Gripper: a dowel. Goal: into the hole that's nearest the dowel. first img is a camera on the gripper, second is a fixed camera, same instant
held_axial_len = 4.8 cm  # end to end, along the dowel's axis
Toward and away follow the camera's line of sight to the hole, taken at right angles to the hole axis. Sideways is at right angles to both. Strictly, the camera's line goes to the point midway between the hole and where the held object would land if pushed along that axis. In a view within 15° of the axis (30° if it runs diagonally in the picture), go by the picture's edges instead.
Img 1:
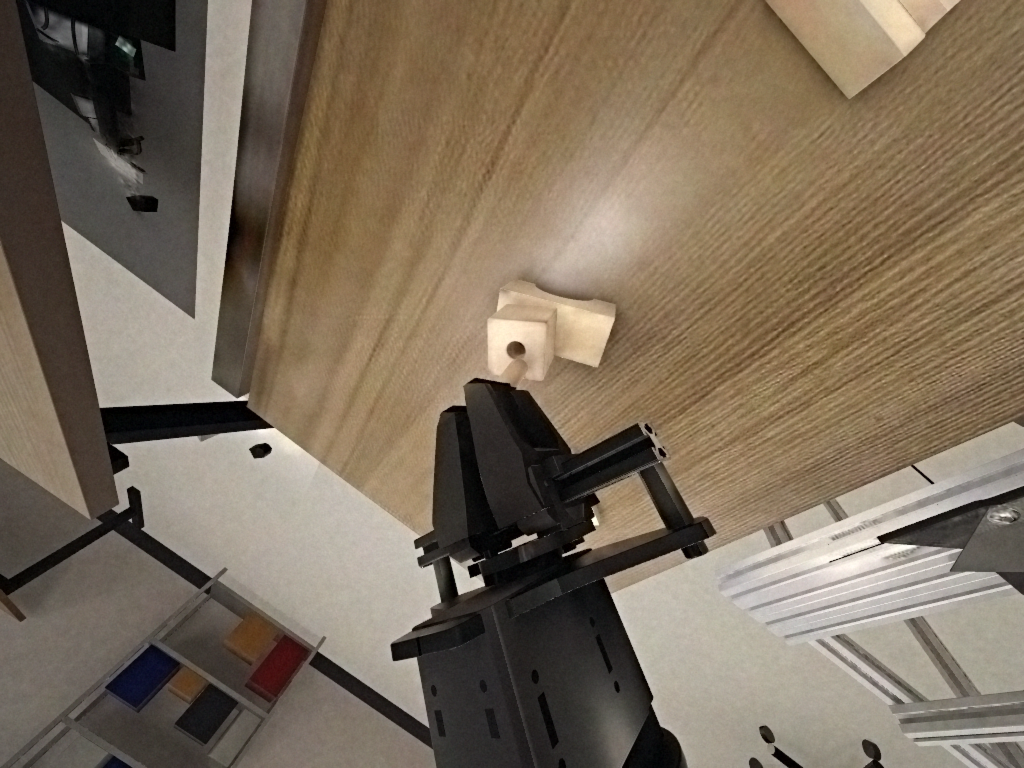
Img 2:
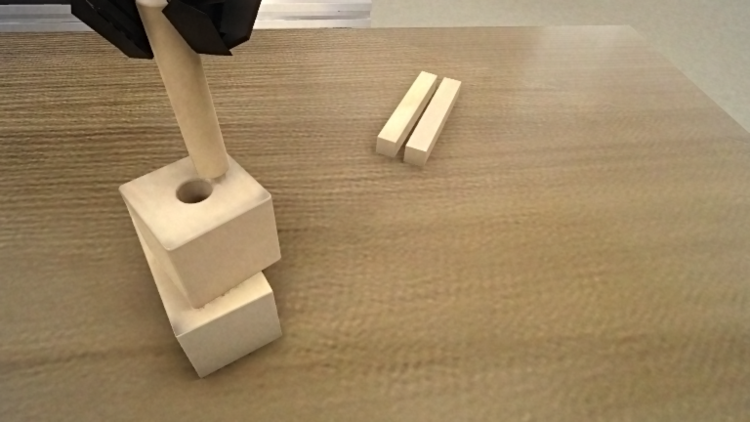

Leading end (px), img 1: [519, 367]
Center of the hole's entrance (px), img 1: [515, 350]
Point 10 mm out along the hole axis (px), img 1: [509, 358]
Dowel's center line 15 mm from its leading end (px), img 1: [509, 379]
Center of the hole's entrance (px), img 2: [194, 190]
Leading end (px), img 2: [212, 167]
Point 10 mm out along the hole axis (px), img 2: [184, 162]
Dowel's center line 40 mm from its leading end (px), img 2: [170, 30]
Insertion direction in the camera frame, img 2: [-0.06, 0.67, 0.74]
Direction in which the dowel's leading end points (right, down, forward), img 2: [-0.05, 0.66, 0.75]
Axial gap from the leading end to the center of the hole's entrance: 2 mm
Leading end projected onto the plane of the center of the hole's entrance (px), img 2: [214, 173]
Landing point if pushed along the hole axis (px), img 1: [520, 365]
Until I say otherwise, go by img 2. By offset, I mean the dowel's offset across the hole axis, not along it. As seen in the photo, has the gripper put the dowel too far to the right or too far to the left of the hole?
It has put it too far to the right.
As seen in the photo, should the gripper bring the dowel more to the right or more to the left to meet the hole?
It should bring it more to the left.
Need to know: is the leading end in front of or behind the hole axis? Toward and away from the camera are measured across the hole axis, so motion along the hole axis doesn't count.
Behind
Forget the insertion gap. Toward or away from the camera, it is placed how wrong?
Too far away from the camera
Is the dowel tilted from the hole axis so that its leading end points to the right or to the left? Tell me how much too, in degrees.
Right, 1°
